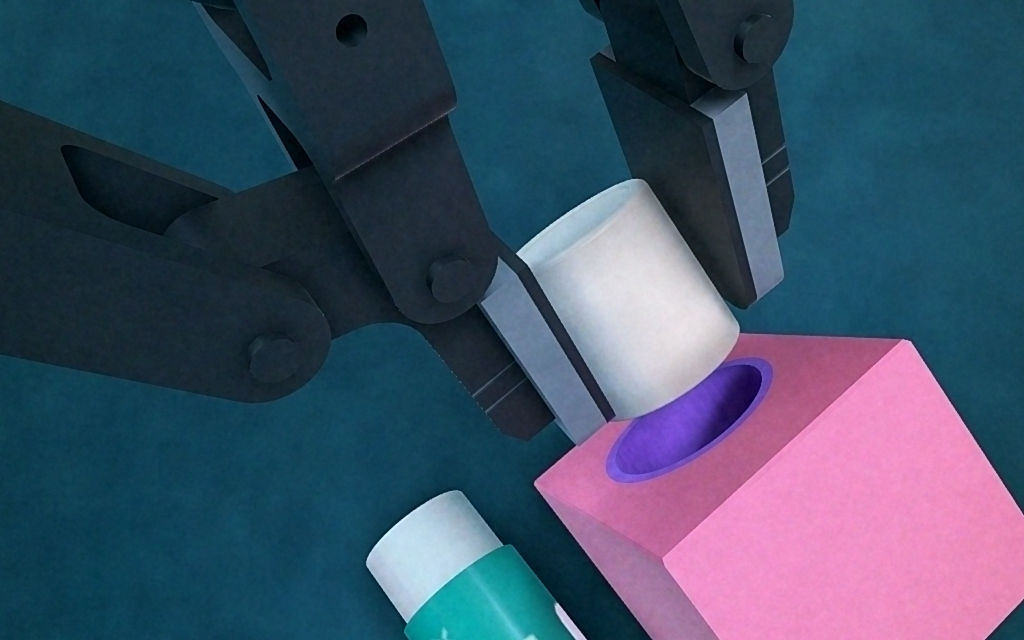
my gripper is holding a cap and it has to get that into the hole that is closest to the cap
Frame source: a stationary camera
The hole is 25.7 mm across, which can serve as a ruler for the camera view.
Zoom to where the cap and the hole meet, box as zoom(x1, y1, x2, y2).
zoom(430, 180, 850, 600)
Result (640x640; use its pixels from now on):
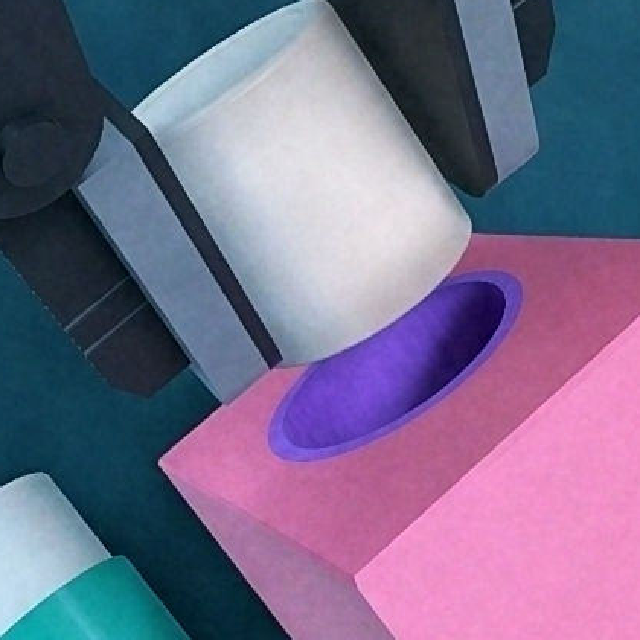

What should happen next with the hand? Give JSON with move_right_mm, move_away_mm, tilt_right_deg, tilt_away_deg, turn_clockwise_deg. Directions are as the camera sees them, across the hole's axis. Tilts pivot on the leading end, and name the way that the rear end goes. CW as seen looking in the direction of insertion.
{"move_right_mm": -1.8, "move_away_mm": -0.8, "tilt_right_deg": -1, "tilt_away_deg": 3, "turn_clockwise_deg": 0}
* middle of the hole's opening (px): (390, 362)
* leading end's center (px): (358, 286)
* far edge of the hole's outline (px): (366, 326)
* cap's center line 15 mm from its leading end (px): (275, 164)
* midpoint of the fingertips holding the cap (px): (302, 185)
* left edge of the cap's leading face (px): (252, 357)
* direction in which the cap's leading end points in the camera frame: [0.57, 0.79, 0.22]
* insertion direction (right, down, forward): [0.59, 0.79, 0.17]
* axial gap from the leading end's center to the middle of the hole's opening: 8.0 mm
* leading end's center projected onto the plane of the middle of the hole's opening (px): (403, 349)
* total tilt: 3°
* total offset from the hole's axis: 2.0 mm
